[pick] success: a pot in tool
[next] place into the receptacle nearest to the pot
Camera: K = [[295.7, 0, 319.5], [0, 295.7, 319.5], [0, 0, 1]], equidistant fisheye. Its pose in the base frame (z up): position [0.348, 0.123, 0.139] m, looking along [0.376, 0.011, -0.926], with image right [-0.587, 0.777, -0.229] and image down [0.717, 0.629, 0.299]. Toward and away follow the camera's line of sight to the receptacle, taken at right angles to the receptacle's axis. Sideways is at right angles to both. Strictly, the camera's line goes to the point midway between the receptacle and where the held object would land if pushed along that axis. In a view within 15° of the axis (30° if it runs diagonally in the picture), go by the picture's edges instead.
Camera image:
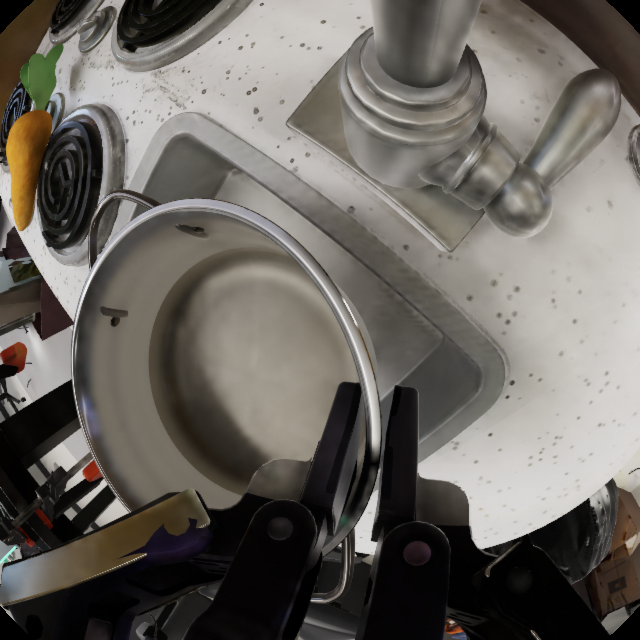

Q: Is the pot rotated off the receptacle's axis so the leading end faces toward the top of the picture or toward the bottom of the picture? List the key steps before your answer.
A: Leading end at (255, 376)
50 mm back along its center line: (185, 401)
If it were straight, that would be at (198, 439)
The difference has a component of 35.9 px toward the top of the picture
At about 2.92 px/mm, that's 35.9 / 2.92 = 12.3 mm
Its rear end leans asin(12.3 / 50) = 14° that way, so its leading end points toward the bottom of the picture
Answer: down
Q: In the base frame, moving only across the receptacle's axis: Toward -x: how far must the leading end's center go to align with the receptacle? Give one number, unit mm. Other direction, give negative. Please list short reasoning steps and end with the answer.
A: Move toward the bottom of the picture ≈ -14.4 mm, along [0.14, 0.99, 0.00]
Move further from the camera ≈ 11.1 mm, along [0.99, -0.14, 0.00]
x: -14.4 × 0.14 + 11.1 × 0.99 = 9.0 mm
Answer: -9.0
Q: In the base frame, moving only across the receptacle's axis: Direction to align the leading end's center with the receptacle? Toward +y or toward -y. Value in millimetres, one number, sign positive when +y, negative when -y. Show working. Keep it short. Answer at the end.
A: Move toward the bottom of the picture ≈ -14.4 mm, along [0.14, 0.99, 0.00]
Move further from the camera ≈ 11.1 mm, along [0.99, -0.14, 0.00]
y: -14.4 × 0.99 + 11.1 × -0.14 = -15.8 mm
Answer: -15.8
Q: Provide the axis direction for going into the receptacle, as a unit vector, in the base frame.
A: [0.00, 0.00, -1.00]
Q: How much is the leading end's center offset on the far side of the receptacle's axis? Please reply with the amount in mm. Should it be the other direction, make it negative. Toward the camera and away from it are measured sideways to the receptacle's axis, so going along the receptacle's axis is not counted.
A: -11.1
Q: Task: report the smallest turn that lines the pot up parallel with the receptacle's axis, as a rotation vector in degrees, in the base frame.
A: [-13, 11, 0]
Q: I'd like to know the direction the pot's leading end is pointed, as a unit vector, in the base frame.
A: [0.19, 0.22, -0.96]
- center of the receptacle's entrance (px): (243, 348)
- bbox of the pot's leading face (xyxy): [176, 268, 362, 473]
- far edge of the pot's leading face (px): (196, 425)
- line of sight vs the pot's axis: 31°
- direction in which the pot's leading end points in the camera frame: [0.28, -0.01, 0.96]
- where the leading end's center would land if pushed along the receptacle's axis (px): (273, 356)
